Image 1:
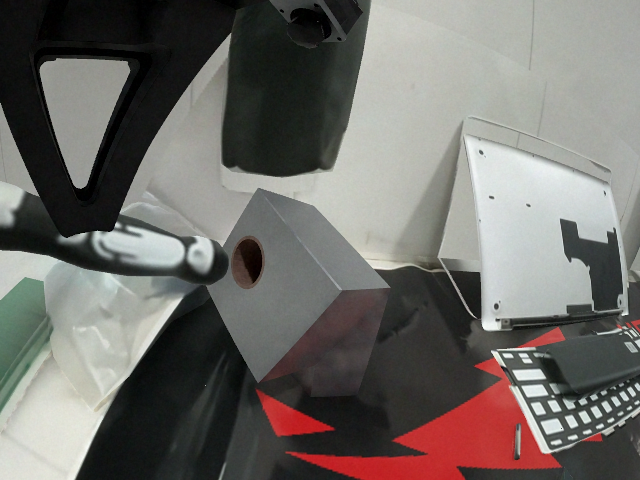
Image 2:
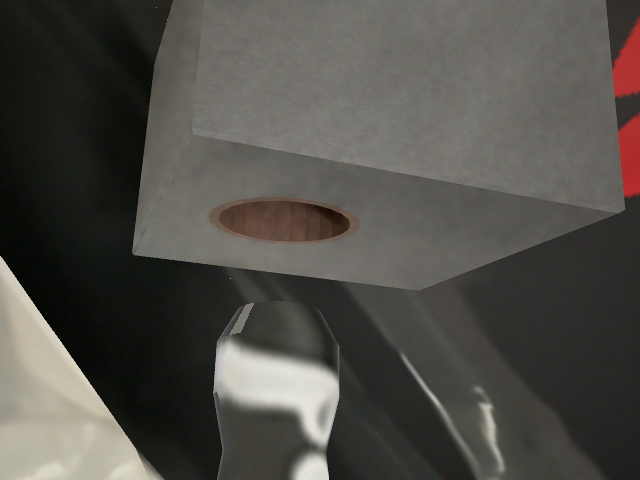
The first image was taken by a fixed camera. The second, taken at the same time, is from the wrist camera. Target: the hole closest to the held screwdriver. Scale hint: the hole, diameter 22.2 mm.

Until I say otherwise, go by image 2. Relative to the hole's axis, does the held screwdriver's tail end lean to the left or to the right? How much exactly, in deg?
1° right

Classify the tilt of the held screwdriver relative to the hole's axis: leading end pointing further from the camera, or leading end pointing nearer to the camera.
further

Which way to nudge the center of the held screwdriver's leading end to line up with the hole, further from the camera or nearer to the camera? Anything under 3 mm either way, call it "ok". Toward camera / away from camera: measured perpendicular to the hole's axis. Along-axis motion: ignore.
ok
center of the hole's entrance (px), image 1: (246, 262)
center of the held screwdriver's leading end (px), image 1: (219, 264)
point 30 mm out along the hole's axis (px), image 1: (191, 257)
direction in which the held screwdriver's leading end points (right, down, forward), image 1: [0.55, 0.20, 0.81]
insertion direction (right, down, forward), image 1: [0.60, 0.12, 0.79]
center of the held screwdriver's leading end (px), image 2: (279, 313)
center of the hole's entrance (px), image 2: (284, 223)
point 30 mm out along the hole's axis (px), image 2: (274, 404)
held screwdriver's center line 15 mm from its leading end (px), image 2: (276, 404)
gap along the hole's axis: 0.015 m
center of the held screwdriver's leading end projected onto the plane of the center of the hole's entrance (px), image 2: (284, 226)
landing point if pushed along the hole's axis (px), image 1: (245, 266)

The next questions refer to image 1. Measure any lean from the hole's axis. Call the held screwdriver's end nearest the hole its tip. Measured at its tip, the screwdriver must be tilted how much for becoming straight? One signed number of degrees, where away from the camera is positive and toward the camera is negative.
-3°

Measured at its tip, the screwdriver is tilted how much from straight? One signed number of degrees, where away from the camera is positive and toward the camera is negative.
+3°

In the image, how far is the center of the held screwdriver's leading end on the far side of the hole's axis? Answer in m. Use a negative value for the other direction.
0.001

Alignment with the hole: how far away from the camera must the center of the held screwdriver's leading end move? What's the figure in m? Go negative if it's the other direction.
-0.001
